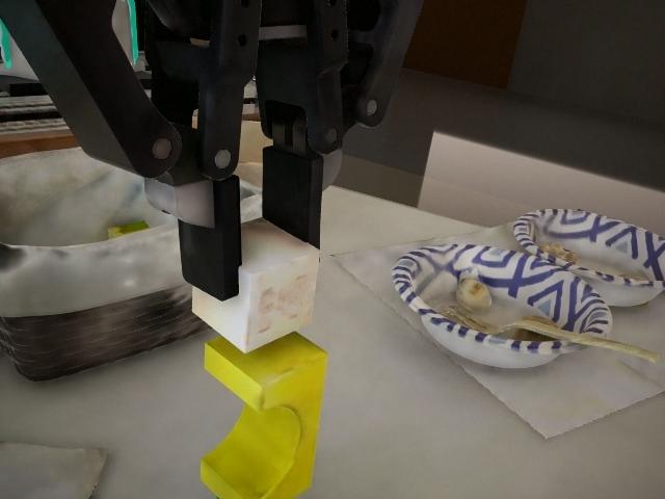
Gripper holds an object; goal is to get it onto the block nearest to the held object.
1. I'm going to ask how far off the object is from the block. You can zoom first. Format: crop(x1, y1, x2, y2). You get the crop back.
crop(180, 230, 420, 470)
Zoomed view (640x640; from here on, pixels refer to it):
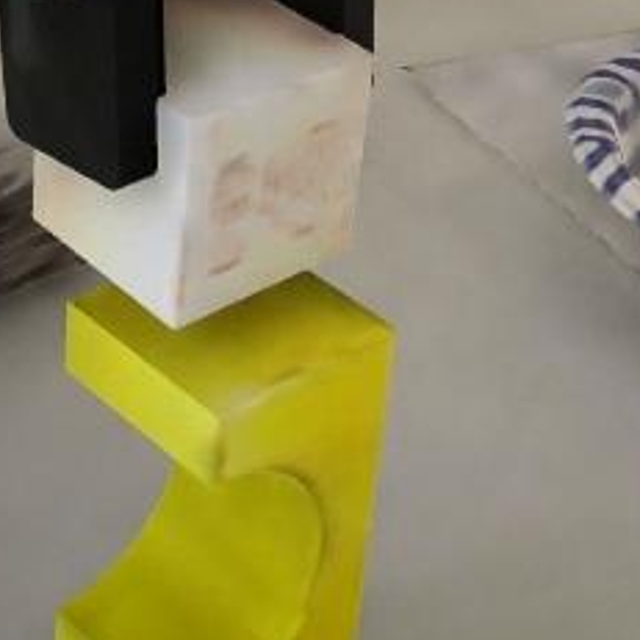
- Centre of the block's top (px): (232, 314)
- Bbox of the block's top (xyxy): [63, 226, 399, 418]
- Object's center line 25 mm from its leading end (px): (206, 60)
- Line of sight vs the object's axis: 55.5°
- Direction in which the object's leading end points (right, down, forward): [-0.13, 0.88, 0.47]
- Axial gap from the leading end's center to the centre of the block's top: 7.7 mm
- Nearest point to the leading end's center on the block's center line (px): (236, 262)
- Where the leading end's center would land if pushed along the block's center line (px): (188, 286)
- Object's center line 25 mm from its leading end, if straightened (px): (203, 56)

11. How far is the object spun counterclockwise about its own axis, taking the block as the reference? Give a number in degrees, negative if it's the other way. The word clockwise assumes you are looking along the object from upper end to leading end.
0.4

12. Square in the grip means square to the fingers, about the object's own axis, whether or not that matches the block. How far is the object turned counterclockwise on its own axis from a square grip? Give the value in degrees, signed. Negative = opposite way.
-0.6

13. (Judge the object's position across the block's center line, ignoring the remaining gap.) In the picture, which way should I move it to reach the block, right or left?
right

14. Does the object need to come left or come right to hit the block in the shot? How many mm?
Right, 5.8 mm

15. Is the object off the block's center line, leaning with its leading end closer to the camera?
No

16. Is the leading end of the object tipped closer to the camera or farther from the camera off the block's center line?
Farther

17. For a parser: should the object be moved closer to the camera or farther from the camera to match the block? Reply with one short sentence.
It should be moved closer to the camera.

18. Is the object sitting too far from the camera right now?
Yes
